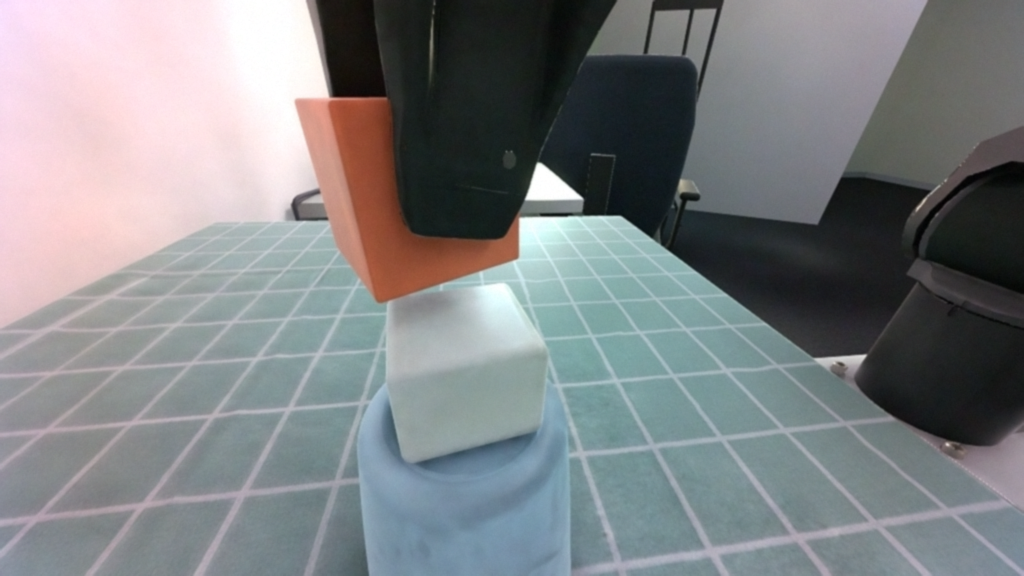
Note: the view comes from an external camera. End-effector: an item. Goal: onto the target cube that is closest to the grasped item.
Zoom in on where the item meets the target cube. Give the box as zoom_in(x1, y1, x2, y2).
zoom_in(250, 80, 620, 450)
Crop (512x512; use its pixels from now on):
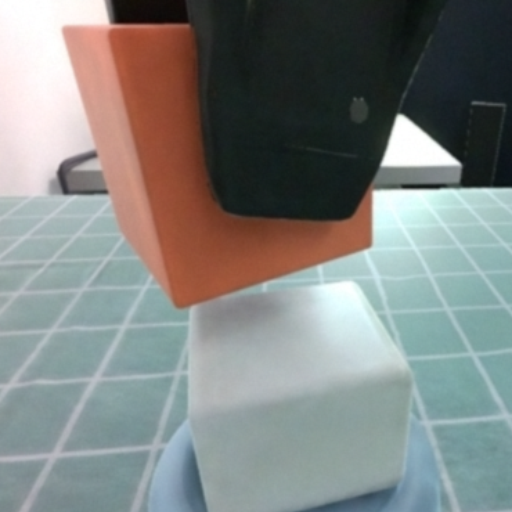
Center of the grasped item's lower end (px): (242, 240)
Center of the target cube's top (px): (291, 330)
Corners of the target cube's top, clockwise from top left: (190, 296), (356, 276), (417, 372), (188, 415)
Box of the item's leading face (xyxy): [119, 197, 374, 313]
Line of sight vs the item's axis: 67°
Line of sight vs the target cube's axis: 56°
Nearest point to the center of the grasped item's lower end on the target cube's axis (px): (287, 274)
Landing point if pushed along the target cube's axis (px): (248, 291)
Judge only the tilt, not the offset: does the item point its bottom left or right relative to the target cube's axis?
Right
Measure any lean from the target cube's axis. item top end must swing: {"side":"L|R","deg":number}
{"side":"R","deg":2}
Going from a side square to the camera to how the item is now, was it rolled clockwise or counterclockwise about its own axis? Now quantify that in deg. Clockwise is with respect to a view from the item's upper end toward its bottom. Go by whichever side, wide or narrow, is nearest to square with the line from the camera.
Counterclockwise, 21°
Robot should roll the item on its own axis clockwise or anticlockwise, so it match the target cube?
clockwise
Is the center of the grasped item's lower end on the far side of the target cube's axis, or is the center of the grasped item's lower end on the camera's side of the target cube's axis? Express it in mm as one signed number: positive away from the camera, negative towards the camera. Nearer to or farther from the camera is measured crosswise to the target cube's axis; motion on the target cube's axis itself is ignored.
15
